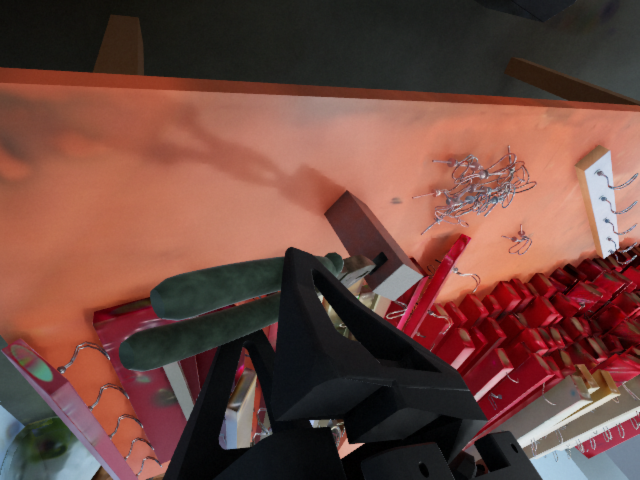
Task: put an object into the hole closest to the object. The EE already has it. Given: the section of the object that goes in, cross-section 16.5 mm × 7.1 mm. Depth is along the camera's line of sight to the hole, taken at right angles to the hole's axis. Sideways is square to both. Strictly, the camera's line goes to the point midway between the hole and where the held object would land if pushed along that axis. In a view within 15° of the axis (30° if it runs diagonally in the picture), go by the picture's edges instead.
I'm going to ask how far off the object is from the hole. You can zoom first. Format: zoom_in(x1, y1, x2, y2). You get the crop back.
zoom_in(320, 210, 420, 310)
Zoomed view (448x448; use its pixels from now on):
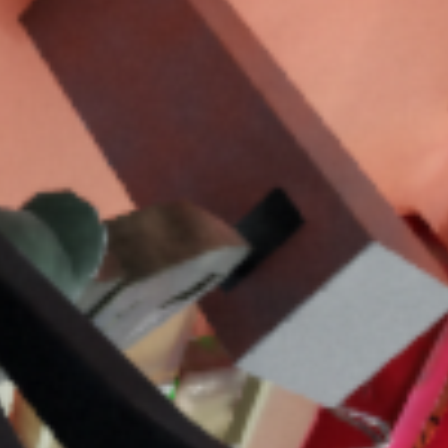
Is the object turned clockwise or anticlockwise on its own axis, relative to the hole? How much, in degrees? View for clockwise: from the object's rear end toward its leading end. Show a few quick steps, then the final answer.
Across its leading end, its midline runs from (219, 244) to (238, 266)
Matched to the hole, that would run from (219, 245) to (238, 266)
So it's rolled about 1° clockwise
Answer: 1° clockwise
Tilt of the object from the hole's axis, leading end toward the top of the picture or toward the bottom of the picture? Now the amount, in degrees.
17° up
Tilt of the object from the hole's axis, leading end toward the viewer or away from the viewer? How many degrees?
17° away
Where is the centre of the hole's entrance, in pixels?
(252, 239)
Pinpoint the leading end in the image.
(229, 255)
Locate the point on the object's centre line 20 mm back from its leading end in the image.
(174, 270)
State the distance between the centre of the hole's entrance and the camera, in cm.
25.0 cm
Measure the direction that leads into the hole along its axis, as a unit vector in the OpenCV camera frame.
[0.64, 0.34, 0.69]
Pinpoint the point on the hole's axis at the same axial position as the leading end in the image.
(240, 232)
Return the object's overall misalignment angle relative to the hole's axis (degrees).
24
